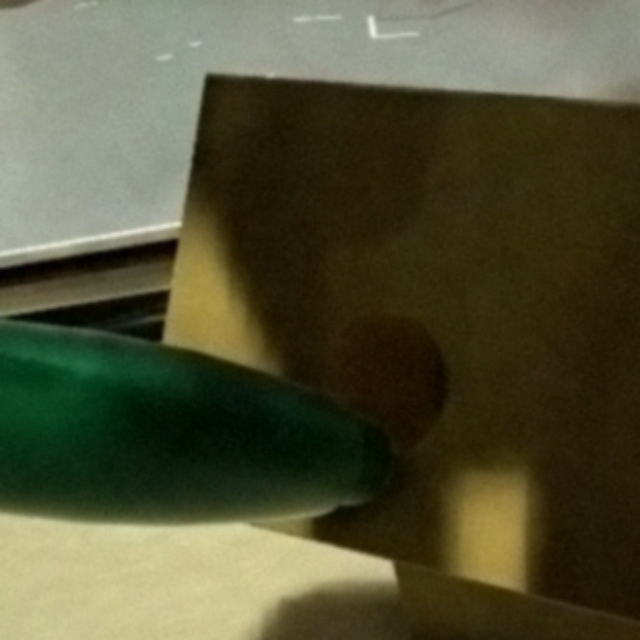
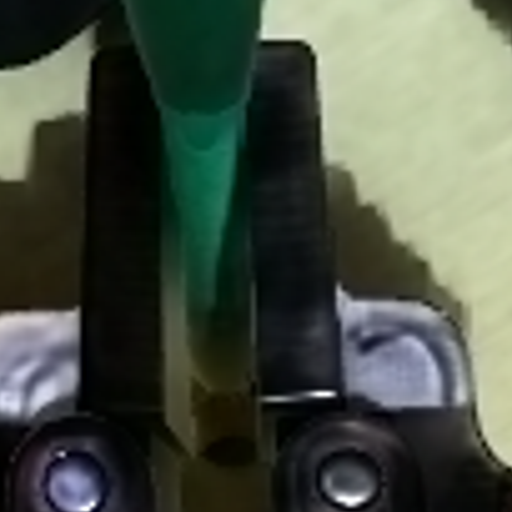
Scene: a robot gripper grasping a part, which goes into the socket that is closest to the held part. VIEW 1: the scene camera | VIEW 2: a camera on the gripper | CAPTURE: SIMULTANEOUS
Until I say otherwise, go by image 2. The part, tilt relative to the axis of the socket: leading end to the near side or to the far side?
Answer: far side
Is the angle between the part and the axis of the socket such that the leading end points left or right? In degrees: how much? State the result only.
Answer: right, 1°
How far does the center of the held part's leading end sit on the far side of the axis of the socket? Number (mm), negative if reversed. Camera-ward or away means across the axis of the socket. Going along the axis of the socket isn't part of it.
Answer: 7
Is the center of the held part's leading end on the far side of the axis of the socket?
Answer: yes
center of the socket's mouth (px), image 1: (383, 382)
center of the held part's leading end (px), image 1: (361, 459)
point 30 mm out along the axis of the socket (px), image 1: (179, 370)
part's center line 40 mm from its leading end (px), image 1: (62, 423)
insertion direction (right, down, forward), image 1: [0.52, 0.15, 0.84]
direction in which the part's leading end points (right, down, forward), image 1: [0.50, 0.22, 0.84]
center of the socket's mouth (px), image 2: (233, 428)
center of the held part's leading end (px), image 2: (228, 379)
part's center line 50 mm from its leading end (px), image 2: (216, 243)
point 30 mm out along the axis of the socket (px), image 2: (230, 350)
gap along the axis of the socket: 4 mm
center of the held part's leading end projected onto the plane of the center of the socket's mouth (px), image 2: (228, 388)
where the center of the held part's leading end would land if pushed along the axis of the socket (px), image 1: (383, 459)
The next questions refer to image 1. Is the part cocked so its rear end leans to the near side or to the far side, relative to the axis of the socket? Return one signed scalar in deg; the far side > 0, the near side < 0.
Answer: -1
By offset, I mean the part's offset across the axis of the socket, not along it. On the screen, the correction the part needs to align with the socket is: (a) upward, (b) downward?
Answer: (a) upward
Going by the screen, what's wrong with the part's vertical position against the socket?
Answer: It's low
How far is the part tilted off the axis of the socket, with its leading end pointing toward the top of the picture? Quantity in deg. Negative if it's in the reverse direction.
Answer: -4
